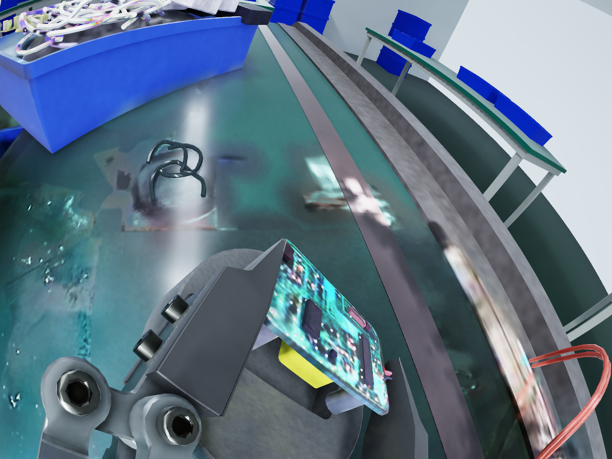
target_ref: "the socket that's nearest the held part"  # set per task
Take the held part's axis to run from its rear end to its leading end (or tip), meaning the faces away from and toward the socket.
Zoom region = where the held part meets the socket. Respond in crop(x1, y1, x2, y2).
crop(110, 139, 430, 459)
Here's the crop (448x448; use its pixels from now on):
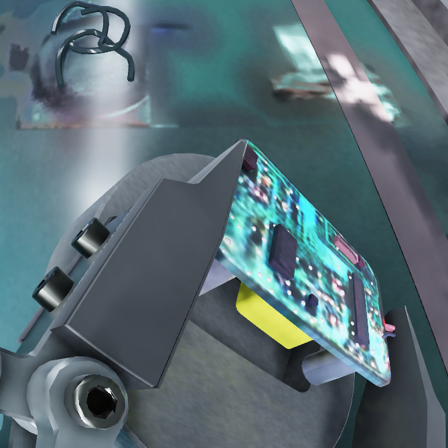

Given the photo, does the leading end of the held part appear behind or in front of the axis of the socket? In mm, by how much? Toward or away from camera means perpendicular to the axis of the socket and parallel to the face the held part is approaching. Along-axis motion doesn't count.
6.5 mm in front

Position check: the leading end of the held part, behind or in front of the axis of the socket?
in front

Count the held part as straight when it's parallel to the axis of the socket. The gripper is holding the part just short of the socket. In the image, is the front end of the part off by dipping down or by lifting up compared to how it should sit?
down

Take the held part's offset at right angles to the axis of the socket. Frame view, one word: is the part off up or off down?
up

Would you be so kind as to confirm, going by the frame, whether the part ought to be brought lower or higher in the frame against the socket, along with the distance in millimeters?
Lower, 2.4 mm

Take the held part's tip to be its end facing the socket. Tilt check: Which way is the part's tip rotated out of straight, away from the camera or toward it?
The tip is rotated 5.4° toward the camera.
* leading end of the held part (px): (257, 302)
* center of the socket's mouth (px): (254, 312)
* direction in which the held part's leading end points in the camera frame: [-0.76, 0.56, 0.33]

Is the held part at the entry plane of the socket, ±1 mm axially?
no
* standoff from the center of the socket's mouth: 7.9 mm
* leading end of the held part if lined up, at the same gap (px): (275, 305)
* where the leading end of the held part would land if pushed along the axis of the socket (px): (236, 309)
